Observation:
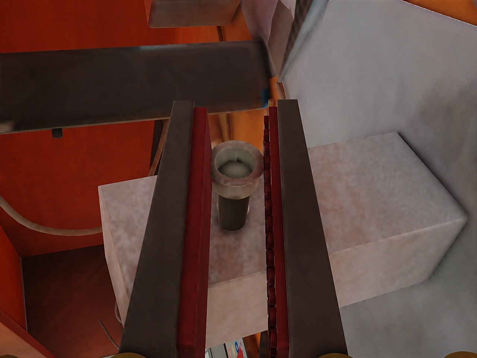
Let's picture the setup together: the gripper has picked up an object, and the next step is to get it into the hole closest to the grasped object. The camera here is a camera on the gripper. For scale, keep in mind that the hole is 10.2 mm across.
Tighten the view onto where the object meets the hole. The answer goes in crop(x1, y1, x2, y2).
crop(180, 160, 330, 310)
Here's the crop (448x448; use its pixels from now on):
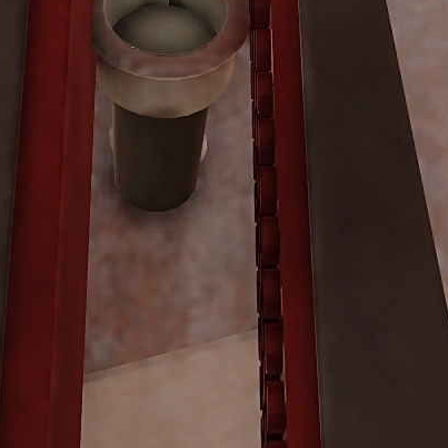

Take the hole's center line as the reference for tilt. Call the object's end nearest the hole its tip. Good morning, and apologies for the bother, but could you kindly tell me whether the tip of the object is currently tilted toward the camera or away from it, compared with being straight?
Away

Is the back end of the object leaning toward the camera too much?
Yes

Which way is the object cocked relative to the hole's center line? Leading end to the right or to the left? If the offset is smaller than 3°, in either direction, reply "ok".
right

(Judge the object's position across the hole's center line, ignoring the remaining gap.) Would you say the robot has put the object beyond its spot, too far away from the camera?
No

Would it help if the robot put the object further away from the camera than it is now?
Yes

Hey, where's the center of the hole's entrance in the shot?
[158, 139]

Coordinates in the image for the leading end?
[155, 180]

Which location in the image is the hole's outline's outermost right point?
[207, 148]

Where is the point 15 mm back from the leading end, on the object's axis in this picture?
[160, 90]

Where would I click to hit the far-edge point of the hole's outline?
[164, 104]

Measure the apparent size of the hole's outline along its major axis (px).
98

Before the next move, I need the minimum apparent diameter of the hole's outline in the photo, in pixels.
73

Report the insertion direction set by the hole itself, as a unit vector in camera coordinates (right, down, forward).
[-0.12, 0.70, 0.71]

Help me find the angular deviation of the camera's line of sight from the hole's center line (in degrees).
42

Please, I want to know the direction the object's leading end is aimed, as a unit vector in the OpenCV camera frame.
[-0.04, 0.61, 0.79]

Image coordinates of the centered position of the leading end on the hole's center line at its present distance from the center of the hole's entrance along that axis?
[160, 129]

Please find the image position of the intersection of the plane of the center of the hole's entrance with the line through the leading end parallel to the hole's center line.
[153, 190]
